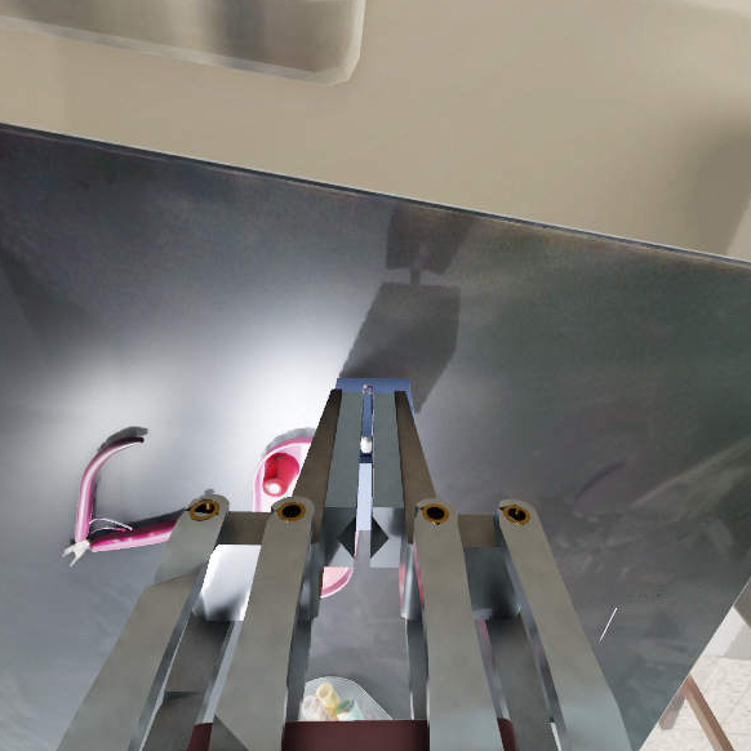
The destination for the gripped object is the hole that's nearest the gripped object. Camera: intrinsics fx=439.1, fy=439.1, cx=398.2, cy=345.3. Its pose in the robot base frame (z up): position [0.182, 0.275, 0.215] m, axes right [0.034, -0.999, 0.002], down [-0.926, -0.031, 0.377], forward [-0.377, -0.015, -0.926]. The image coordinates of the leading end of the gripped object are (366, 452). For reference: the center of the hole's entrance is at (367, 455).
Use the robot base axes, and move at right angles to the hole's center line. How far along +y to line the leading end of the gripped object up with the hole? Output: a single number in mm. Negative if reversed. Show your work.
Move right ≈ 0.3 mm, along [0.00, -1.00, -0.06]
Move farther from the camera ≈ 1.6 mm, along [0.00, 0.06, -1.00]
y: 0.3 × -1.0 + 1.6 × 0.06 = -0.2 mm
So: -0.2
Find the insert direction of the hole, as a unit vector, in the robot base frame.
[-1.00, 0.00, 0.00]
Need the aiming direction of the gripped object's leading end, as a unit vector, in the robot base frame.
[-1.00, 0.00, 0.03]
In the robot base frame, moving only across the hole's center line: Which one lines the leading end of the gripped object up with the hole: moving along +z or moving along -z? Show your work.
Move right ≈ 0.3 mm, along [0.00, -1.00, -0.06]
Move farther from the camera ≈ 1.6 mm, along [0.00, 0.06, -1.00]
z: 0.3 × -0.06 + 1.6 × -1.0 = -1.6 mm
So: -z
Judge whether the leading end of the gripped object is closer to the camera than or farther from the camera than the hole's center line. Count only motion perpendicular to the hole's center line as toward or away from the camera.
closer
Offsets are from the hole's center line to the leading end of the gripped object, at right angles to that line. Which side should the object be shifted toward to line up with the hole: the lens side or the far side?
the far side
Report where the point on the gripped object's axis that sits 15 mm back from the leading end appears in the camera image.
(367, 419)
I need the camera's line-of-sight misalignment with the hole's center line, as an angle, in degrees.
54
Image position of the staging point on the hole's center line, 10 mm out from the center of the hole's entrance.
(367, 434)
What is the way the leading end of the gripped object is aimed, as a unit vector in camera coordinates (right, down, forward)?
[-0.04, 0.94, 0.35]
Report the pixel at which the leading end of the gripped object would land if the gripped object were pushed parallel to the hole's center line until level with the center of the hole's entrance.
(366, 458)
